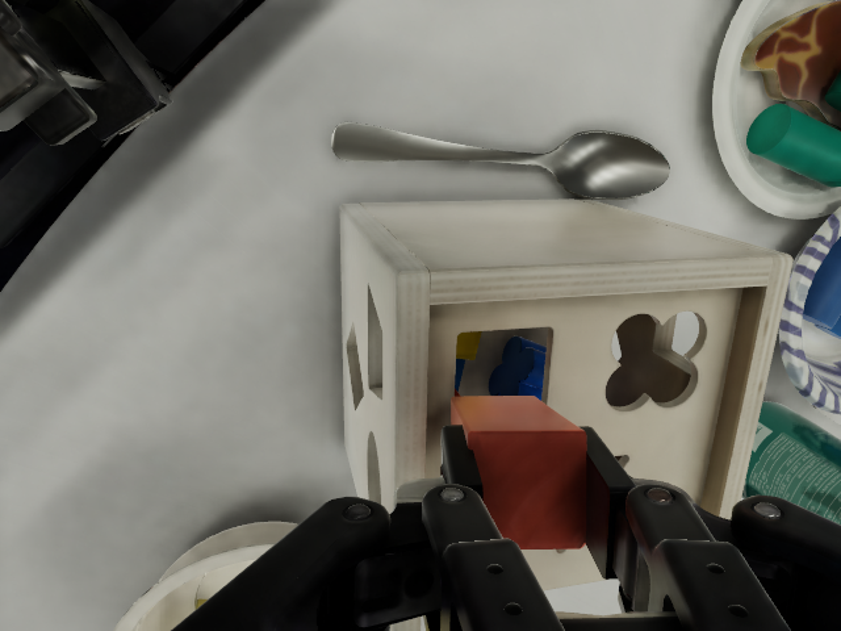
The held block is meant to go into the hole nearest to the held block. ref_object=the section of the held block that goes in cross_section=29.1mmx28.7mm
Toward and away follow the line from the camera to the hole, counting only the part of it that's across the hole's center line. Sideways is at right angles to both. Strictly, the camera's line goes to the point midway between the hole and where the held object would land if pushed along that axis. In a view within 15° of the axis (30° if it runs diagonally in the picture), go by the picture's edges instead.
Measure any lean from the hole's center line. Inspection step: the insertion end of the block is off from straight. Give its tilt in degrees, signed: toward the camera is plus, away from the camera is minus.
-22°

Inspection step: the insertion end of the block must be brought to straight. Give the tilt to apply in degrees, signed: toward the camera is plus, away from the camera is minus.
22°

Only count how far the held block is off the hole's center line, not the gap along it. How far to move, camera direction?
10.6 mm toward the camera.

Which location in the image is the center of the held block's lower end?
(493,438)

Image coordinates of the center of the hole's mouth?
(503,377)

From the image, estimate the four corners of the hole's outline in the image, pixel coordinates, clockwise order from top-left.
(457,332), (553,326), (545,417), (453,427)

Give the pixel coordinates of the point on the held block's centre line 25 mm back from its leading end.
(505,455)

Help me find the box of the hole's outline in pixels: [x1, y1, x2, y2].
[453, 326, 553, 427]

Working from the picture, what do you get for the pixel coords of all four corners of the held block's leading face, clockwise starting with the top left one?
(450,396), (535,394), (536,479), (452,481)

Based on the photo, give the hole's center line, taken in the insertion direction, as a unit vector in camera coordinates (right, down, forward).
[-0.24, -0.31, 0.92]

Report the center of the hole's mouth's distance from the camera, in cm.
21.4 cm

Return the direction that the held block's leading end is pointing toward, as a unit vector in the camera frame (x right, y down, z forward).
[-0.02, -0.01, 1.00]

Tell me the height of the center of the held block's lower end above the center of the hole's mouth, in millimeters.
9.4 mm

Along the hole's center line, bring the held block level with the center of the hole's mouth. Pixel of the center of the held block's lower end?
(484,424)

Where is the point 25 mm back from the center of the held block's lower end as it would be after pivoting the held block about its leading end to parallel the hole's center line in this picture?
(522,479)
